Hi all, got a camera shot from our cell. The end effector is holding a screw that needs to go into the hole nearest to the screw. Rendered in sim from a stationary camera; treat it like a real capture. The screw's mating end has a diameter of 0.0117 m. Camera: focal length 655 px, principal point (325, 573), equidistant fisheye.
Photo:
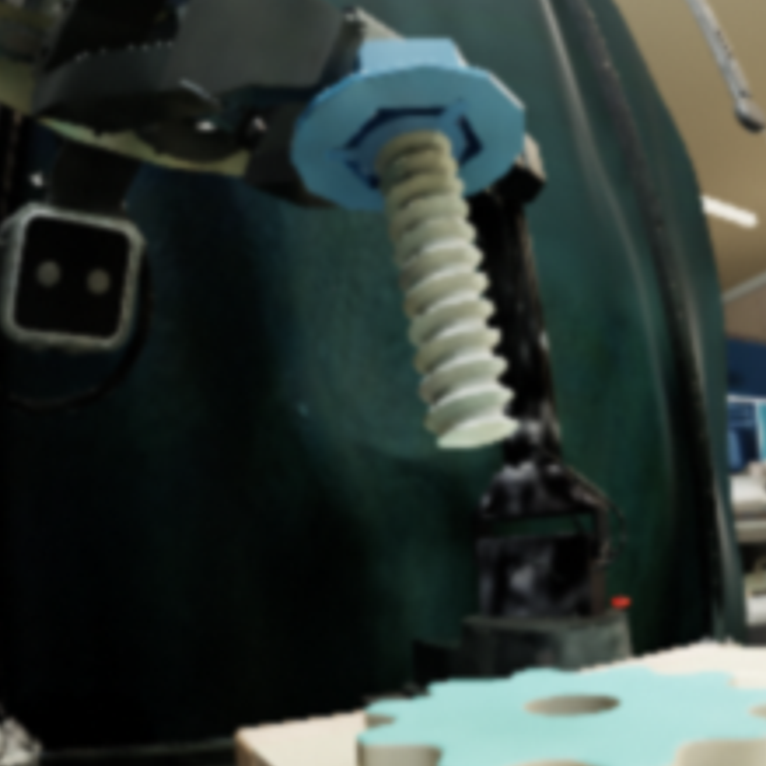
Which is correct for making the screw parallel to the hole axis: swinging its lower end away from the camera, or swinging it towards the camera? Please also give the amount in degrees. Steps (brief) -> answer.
Lower end at (478, 439)
50 mm back along its center line: (409, 128)
If it were straight, that would be at (429, 117)
The difference has a component of 6.9 px away from the camera
At about 3.98 px/mm, that's 6.9 / 3.98 = 1.7 mm
Its rear end leans asin(1.7 / 50) = 2° that way, so its lower end points towards the camera
Final answer: away, 2 deg
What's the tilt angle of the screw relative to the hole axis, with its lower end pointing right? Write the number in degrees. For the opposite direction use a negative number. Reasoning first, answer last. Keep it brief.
Lower end at (478, 439)
50 mm back along its center line: (409, 128)
If it were straight, that would be at (429, 117)
The difference has a component of 22.5 px left
At about 6.71 px/mm, that's 22.5 / 6.71 = 3.4 mm
Its rear end leans asin(3.4 / 50) = 4° that way, so its lower end points right
Final answer: 4
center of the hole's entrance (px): (571, 703)
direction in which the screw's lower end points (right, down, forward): [0.13, 0.99, -0.05]
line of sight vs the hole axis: 77 deg
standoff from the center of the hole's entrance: 32.9 mm
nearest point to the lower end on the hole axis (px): (551, 429)
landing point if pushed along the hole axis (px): (498, 704)
